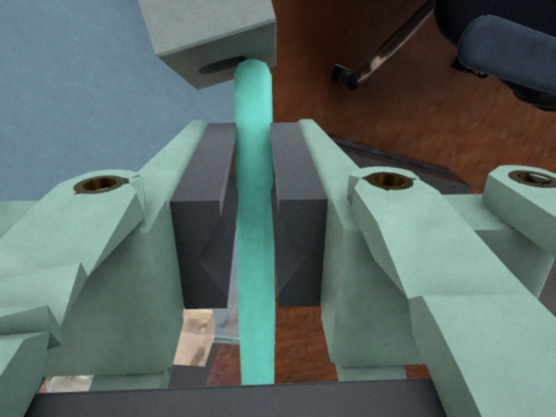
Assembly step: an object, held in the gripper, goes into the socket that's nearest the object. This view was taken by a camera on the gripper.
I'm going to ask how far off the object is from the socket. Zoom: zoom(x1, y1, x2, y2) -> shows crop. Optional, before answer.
zoom(150, 10, 330, 190)
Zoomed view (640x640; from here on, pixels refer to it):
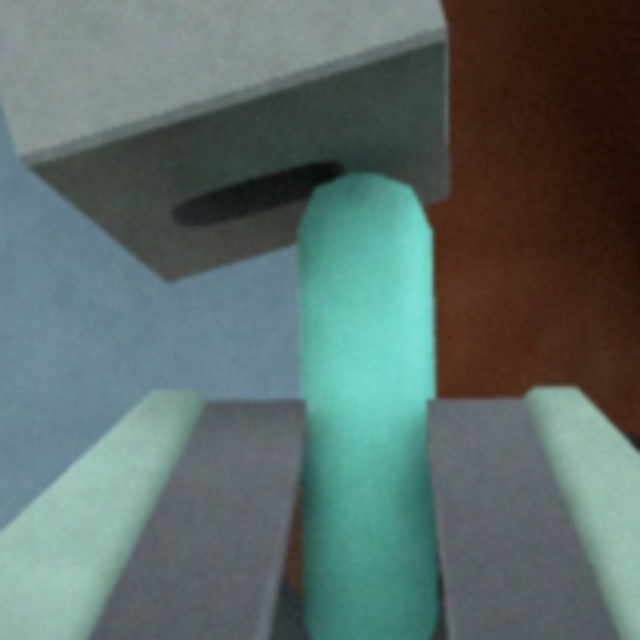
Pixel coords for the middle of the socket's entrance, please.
(259, 195)
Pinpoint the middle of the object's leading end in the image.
(364, 177)
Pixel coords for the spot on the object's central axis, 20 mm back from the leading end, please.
(367, 441)
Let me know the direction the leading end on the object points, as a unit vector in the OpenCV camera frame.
[0.00, -0.99, -0.14]
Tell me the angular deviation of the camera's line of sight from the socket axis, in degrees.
75
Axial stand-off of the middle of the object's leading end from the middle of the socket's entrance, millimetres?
0.9 mm
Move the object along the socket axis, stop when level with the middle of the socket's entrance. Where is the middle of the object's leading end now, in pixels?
(360, 165)
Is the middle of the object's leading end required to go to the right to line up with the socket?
no
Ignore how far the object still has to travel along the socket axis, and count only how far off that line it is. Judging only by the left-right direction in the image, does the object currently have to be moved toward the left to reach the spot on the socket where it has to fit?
Yes
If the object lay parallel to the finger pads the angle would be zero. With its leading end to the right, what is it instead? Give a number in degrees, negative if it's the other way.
0
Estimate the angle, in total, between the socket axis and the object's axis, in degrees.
16
